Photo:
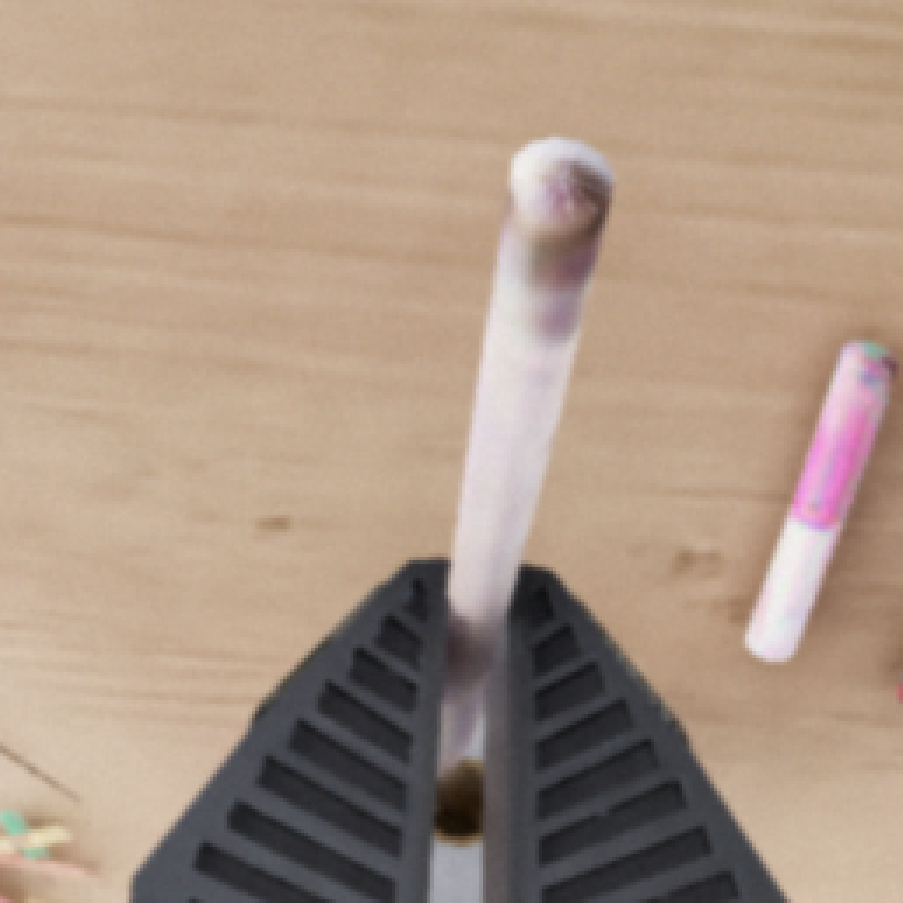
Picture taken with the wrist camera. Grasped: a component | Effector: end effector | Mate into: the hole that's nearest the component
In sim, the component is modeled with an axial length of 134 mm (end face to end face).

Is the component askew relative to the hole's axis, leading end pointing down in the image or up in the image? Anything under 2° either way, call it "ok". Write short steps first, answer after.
Leading end at (441, 771)
50 mm back along its center line: (464, 665)
If it were straight, that would be at (463, 665)
The difference has a component of 0.4 px up in the image
At about 8.28 px/mm, that's 0.4 / 8.28 = 0.0 mm
Its back end leans asin(0.0 / 50) = 0° that way
Answer: ok
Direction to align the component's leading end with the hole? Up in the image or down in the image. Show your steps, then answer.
Leading end at (441, 771), hole at (460, 800)
Gap along the axis ≈ 4.1 mm
Pushed straight in, it lands at (440, 777)
Its miss has a component of 23.0 px up in the image
Scale that way ≈ 6.31 px/mm
Offset = 23.0 / 6.31 = 3.6 mm
Answer: down
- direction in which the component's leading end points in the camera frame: [-0.07, 0.60, 0.80]
